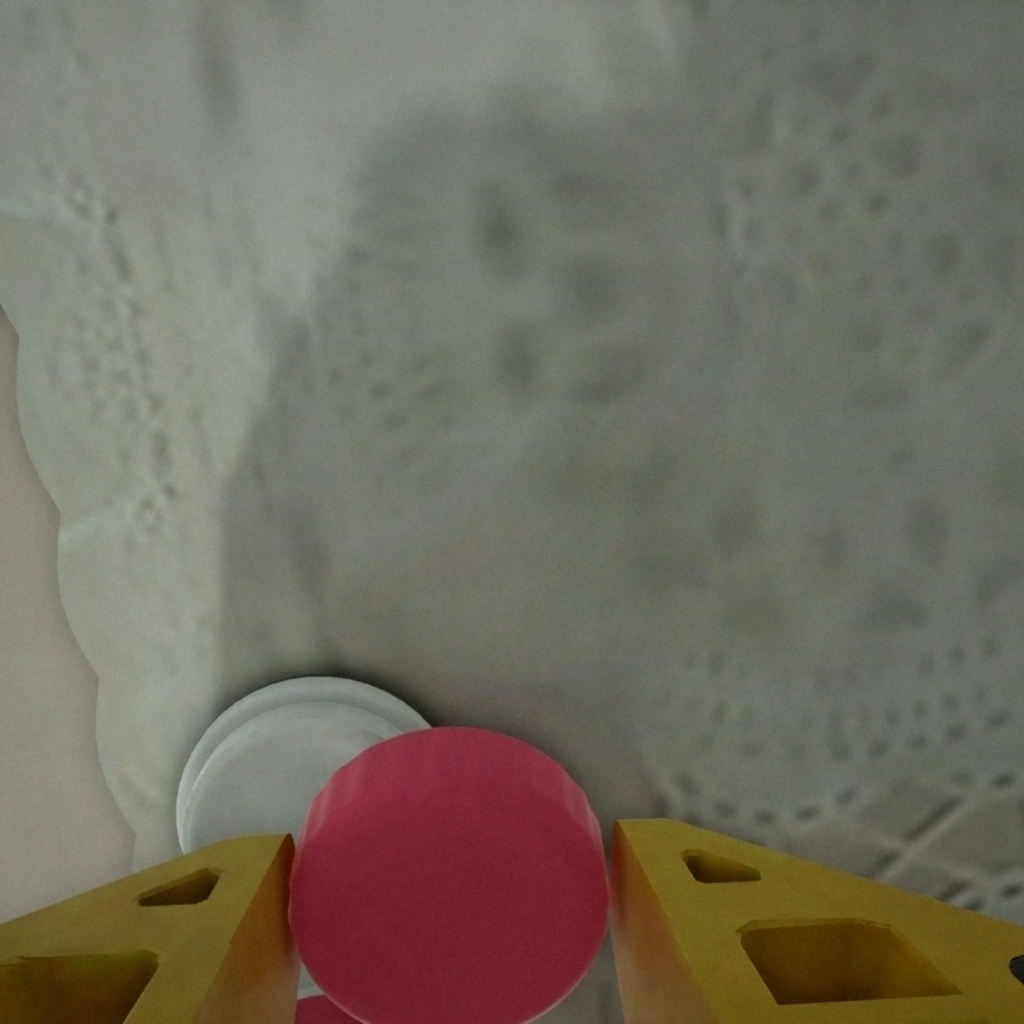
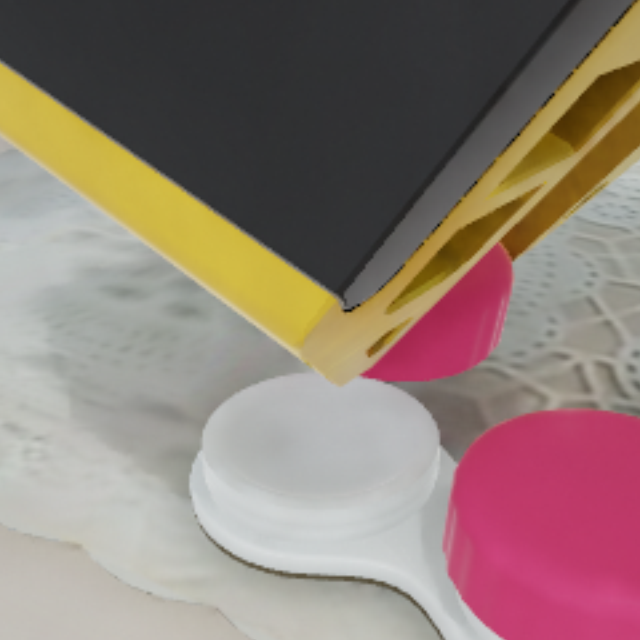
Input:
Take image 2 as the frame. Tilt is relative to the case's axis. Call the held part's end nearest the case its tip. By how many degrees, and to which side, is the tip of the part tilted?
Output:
5° to the left
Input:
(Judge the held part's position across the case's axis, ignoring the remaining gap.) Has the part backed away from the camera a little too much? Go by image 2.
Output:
Yes
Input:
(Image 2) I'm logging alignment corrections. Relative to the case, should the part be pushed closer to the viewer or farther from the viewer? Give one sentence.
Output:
It should be pushed closer to the viewer.
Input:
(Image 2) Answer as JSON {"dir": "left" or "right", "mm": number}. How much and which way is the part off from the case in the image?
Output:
{"dir": "right", "mm": 7}
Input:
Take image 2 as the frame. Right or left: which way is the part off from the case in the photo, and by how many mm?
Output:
Right, 7 mm
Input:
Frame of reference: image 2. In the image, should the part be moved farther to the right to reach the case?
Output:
No
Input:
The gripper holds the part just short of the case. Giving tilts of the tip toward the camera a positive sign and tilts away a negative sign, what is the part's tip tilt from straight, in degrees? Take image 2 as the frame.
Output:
-5°
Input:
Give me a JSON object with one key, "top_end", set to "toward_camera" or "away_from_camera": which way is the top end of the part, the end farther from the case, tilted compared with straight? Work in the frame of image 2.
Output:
{"top_end": "toward_camera"}
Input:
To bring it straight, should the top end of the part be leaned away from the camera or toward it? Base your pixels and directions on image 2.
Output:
Lean it 5 degrees away from the camera.
